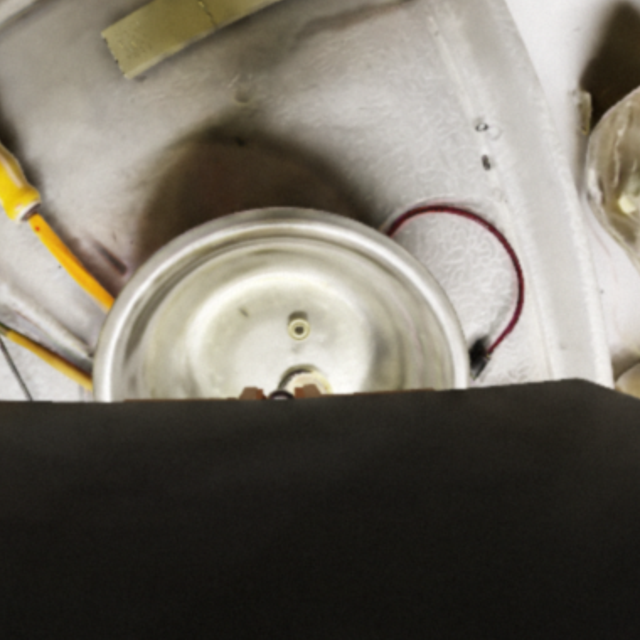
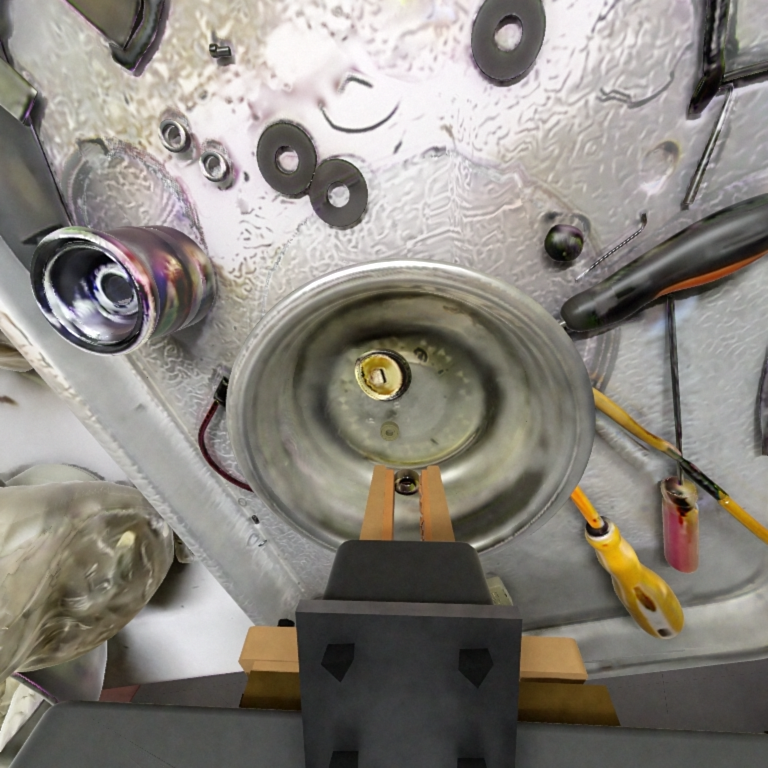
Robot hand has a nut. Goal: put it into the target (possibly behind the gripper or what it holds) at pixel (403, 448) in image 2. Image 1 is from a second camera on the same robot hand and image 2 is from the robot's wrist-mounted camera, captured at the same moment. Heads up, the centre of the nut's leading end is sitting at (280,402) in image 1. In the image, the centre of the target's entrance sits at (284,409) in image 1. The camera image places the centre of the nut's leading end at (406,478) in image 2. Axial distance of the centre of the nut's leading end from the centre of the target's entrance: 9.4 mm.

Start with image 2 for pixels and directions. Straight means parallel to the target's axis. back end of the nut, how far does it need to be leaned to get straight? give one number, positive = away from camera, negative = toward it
-8°
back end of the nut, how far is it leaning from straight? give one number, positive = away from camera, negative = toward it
+8°
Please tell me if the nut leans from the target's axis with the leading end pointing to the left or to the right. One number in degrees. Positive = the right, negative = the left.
-1
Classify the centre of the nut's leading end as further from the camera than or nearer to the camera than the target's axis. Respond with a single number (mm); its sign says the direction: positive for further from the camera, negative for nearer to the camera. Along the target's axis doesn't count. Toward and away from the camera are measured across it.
7
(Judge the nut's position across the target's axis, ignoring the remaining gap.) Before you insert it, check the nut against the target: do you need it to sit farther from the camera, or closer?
Closer
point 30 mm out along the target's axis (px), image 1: (287,450)
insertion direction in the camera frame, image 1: [0.01, -0.24, 0.97]
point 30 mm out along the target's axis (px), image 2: (401,504)
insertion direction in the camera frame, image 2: [0.08, -0.43, 0.90]
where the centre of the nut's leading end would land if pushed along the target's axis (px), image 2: (407,462)
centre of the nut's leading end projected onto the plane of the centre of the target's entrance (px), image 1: (279,392)
